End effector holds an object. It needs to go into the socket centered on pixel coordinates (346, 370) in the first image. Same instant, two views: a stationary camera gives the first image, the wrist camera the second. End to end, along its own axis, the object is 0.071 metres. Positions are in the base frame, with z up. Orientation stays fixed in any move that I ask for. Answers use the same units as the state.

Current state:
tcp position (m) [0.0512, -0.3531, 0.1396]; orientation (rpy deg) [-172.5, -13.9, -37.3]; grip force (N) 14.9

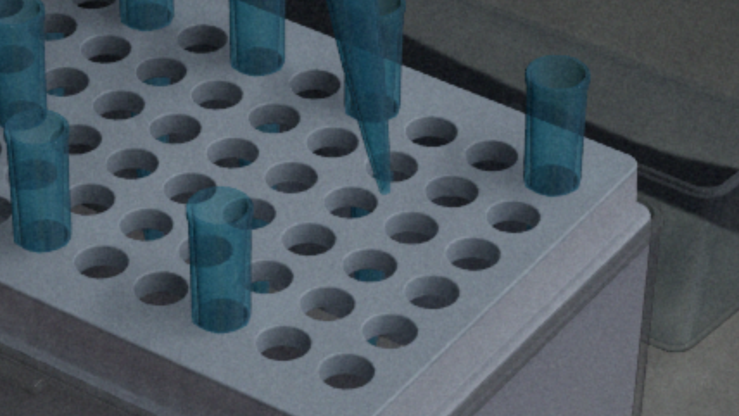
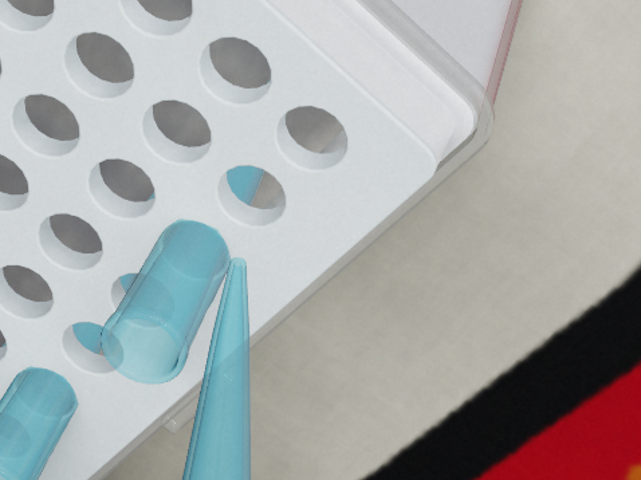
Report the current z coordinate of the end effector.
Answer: 0.1396 m
